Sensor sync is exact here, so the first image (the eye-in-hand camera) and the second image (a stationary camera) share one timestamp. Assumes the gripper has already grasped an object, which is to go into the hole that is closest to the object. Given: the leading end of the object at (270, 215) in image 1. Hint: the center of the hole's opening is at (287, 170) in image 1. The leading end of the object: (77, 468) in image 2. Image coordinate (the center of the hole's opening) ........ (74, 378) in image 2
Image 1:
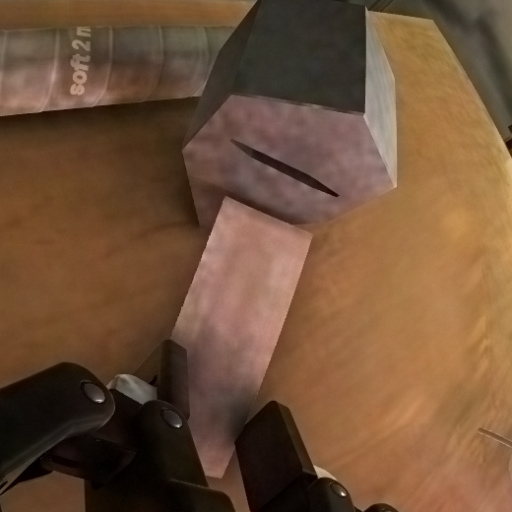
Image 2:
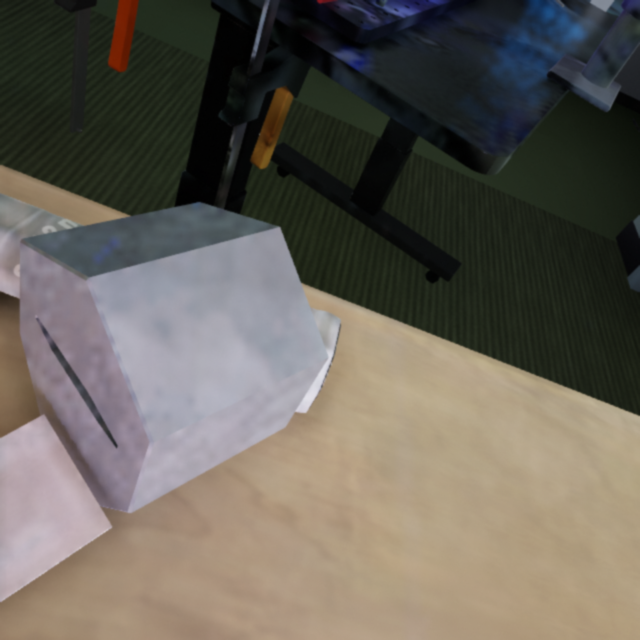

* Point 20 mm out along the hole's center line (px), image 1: (275, 229)
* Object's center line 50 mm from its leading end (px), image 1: (220, 353)
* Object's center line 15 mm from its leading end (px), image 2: (16, 505)
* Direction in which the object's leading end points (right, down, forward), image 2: [0.77, -0.47, 0.43]
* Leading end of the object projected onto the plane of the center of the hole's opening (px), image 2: (87, 463)
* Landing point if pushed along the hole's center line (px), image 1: (271, 209)

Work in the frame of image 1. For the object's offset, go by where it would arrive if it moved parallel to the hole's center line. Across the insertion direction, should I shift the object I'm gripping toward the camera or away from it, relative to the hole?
I should shift it toward the camera.

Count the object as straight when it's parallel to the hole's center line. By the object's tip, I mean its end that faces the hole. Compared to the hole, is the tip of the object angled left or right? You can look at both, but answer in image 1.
Right.

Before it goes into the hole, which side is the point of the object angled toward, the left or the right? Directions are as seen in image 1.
It's angled toward the right.

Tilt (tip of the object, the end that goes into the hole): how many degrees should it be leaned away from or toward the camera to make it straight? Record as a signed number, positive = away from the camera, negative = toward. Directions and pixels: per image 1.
14°

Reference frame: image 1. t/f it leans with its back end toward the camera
false

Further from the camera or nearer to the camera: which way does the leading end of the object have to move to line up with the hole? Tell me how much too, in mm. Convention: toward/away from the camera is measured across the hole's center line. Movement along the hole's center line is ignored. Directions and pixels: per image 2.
Nearer, 17 mm

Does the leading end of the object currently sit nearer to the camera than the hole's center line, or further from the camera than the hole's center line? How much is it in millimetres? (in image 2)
Further, 17 mm
